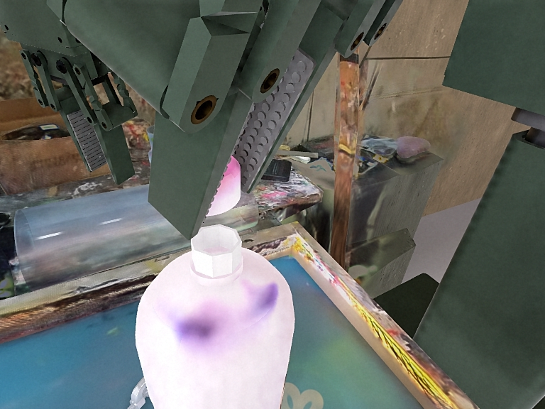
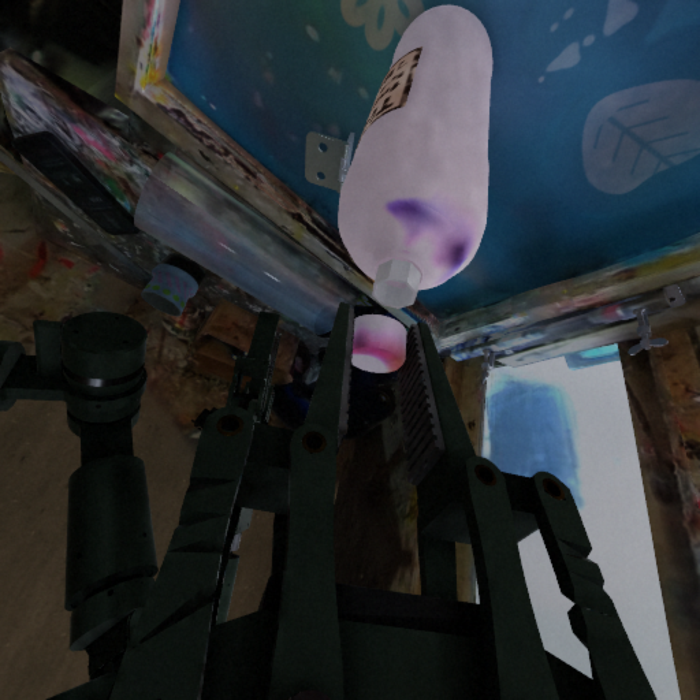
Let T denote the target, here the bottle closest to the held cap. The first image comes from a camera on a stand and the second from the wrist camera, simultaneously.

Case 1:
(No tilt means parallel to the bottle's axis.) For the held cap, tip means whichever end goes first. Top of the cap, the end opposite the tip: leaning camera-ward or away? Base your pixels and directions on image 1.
Camera-ward

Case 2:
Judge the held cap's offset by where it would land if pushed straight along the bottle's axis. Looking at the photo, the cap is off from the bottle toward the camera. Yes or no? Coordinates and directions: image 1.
No

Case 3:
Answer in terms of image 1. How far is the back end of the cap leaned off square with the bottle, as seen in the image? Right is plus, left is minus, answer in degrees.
-2.0°

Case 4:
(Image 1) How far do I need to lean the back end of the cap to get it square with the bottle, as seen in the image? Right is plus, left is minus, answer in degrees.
2.0°

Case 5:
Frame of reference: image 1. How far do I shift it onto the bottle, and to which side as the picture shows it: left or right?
2.9 mm to the right

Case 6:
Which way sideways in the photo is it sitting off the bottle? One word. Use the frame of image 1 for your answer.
left
